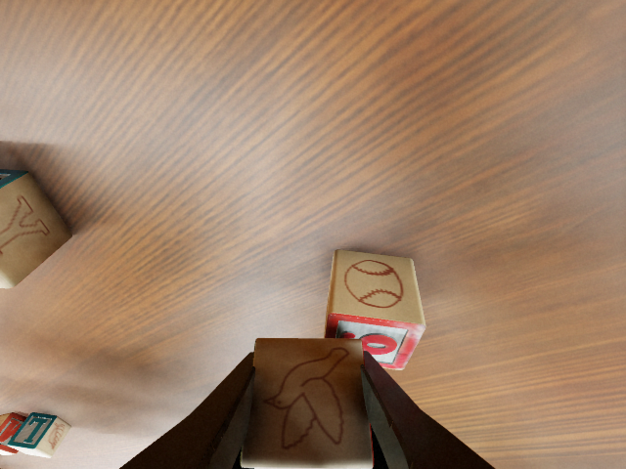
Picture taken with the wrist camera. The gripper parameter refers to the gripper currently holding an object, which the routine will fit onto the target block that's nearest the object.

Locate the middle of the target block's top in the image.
(369, 344)
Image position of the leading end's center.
(309, 351)
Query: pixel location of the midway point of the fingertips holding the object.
(309, 366)
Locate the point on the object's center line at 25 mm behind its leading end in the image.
(308, 446)
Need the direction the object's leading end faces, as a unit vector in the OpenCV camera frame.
[0.01, -0.79, 0.61]
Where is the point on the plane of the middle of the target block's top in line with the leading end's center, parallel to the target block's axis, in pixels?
(311, 337)
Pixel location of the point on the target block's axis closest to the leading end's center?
(369, 359)
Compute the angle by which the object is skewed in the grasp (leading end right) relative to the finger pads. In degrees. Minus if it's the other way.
1
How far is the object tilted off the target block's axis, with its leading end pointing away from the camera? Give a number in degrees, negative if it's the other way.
-13
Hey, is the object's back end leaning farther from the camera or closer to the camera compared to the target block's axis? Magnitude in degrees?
farther, 13°
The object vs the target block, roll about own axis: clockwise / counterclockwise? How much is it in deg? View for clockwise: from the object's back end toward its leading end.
counterclockwise, 2°
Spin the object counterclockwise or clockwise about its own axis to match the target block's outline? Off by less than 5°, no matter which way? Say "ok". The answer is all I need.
ok
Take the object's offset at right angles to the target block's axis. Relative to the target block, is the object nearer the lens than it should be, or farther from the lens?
Nearer
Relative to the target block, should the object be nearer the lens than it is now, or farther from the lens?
Farther
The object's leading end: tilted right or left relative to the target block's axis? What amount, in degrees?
left, 6°
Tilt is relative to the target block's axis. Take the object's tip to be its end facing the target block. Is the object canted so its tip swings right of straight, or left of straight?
Left
